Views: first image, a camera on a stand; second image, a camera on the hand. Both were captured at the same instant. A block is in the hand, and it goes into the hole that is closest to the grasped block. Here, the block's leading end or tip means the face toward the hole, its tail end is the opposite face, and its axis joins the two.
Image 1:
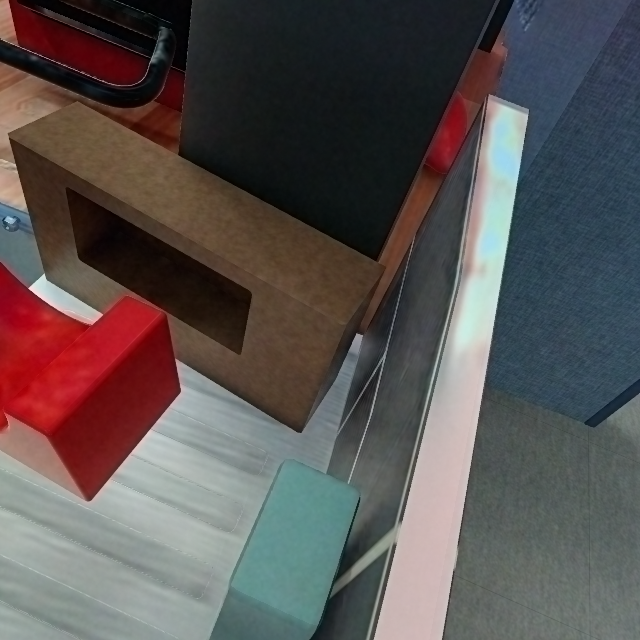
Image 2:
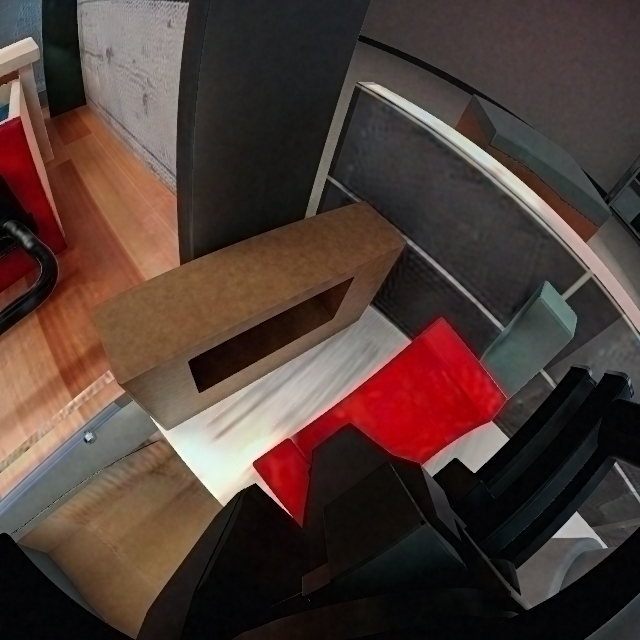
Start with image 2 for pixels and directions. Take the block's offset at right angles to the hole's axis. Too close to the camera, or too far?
Too close.
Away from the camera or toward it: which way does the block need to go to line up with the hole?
away
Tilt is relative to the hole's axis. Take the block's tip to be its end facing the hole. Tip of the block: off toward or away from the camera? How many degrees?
Toward, 2°
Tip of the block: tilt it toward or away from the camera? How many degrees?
Away, 2°
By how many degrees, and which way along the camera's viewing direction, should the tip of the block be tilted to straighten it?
2° away from the camera
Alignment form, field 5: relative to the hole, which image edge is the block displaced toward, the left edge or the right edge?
Right edge
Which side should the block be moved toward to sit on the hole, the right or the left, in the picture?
left
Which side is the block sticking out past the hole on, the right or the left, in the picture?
right
